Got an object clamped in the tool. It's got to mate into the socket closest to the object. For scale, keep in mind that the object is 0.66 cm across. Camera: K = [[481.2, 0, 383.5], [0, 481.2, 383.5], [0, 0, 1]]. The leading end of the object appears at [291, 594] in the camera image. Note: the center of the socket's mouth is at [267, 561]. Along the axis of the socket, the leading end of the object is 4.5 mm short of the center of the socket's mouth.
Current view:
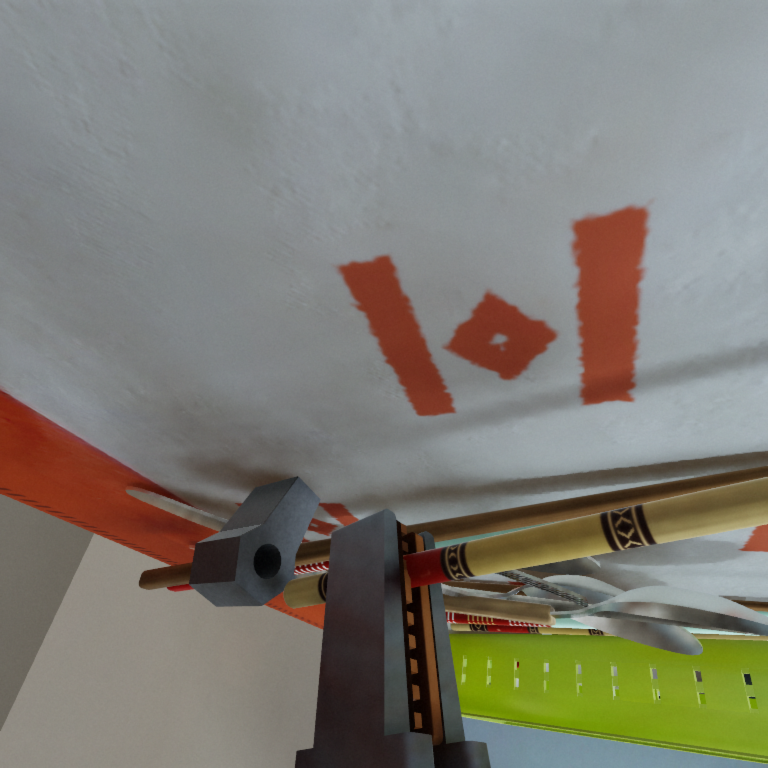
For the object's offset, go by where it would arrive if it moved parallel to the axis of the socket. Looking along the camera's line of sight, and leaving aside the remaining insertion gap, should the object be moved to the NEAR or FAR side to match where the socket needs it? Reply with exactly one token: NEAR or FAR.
NEAR
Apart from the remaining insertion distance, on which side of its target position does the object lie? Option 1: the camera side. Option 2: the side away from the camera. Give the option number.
2
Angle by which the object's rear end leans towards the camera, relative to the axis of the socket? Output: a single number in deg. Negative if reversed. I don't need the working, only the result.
-3
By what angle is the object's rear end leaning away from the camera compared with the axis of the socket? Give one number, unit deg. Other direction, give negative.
+3
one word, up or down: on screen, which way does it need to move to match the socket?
up
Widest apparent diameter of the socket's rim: 35 px
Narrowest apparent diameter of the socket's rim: 27 px
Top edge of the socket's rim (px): [268, 543]
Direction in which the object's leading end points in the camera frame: [-0.78, 0.36, 0.52]
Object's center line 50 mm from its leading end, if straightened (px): [463, 588]
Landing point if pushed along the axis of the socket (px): [280, 594]
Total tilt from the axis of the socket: 7°
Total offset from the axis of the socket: 9.1 mm
